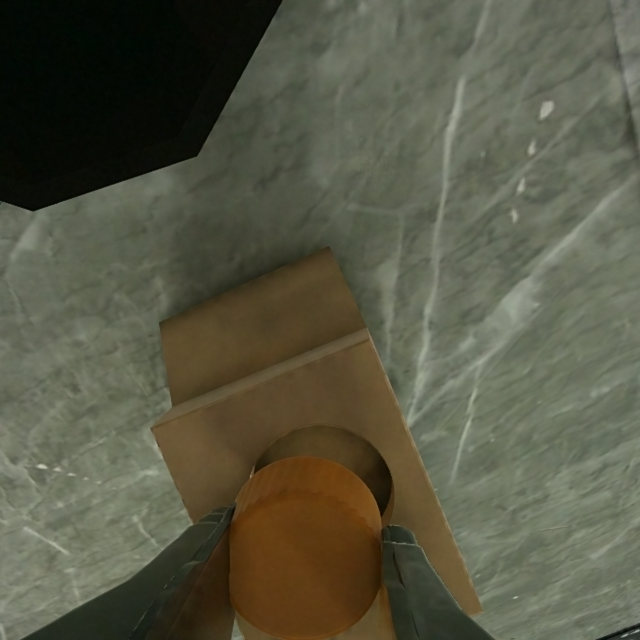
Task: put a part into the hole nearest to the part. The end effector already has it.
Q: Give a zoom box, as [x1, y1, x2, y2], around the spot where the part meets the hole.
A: [160, 350, 450, 640]
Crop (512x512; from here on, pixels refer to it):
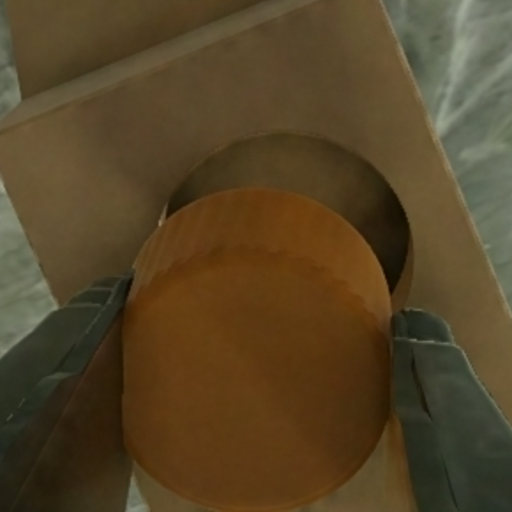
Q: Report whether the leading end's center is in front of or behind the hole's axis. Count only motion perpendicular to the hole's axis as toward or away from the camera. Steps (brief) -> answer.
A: Leading end at (257, 314), hole at (284, 258)
Gap along the axis ≈ 10.4 mm
Pushed straight in, it lands at (262, 280)
Its miss has a component of 25.3 px away from the viewer
Scale that way ≈ 8.6 px/mm
Offset = 25.3 / 8.6 = 2.9 mm
=> Behind
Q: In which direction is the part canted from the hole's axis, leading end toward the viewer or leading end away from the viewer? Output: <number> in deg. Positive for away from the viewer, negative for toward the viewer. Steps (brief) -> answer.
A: Leading end at (257, 314)
10 mm back along its center line: (251, 360)
If it were straight, that would be at (252, 352)
The difference has a component of 8.2 px away from the viewer
At about 9.83 px/mm, that's 8.2 / 9.83 = 0.8 mm
Its tail end leans asin(0.8 / 10) = 5° that way, so its leading end points toward the viewer
=> -5
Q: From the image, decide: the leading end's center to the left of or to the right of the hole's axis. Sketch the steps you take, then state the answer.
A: Leading end at (257, 314), hole at (284, 258)
Gap along the axis ≈ 10.4 mm
Pushed straight in, it lands at (262, 280)
Its miss has a component of 19.1 px to the left
Scale that way ≈ 8.85 px/mm
Offset = 19.1 / 8.85 = 2.2 mm
=> Left
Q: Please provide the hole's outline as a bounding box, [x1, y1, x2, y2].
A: [155, 131, 413, 382]
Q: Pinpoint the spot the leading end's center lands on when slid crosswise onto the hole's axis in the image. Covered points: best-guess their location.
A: (280, 290)
